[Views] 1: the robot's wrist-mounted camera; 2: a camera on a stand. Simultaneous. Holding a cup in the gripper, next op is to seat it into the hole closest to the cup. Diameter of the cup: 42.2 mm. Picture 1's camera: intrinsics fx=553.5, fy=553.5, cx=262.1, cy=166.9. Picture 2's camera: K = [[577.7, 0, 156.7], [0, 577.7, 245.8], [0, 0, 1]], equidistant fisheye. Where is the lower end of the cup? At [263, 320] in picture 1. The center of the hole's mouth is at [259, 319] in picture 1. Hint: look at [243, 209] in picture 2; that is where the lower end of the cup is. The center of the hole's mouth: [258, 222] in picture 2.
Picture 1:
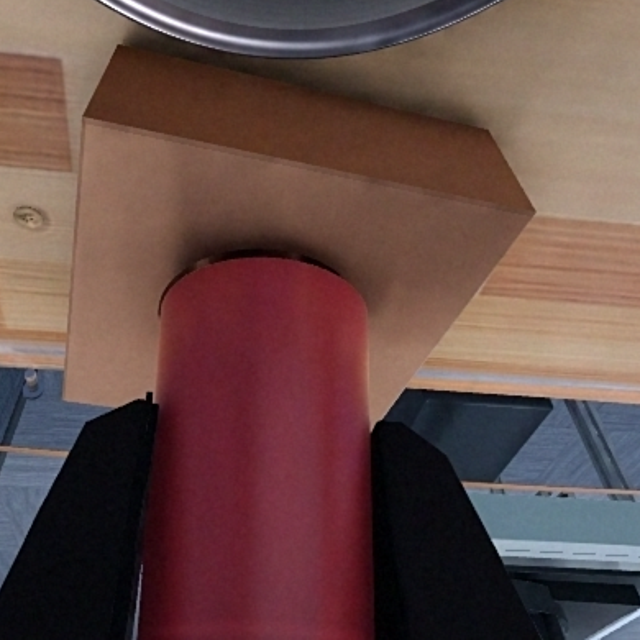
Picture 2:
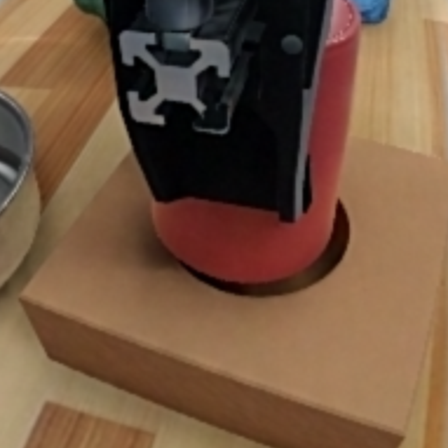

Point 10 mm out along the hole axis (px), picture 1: [258, 360]
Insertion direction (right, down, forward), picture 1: [0.00, -0.60, 0.80]
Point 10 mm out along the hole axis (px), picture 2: [259, 191]
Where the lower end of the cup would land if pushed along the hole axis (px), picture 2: [243, 218]
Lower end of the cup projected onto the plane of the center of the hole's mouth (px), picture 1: [263, 308]

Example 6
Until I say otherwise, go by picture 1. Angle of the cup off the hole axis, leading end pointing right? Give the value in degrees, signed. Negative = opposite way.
1

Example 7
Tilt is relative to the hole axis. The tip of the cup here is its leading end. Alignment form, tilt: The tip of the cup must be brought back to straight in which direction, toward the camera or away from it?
The tip must be brought back 6° away from the camera.

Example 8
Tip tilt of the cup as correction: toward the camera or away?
As correction, the tip should be tilted 6° away from the camera.

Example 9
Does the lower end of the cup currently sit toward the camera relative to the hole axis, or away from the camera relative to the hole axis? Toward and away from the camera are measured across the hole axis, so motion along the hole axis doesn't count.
Toward
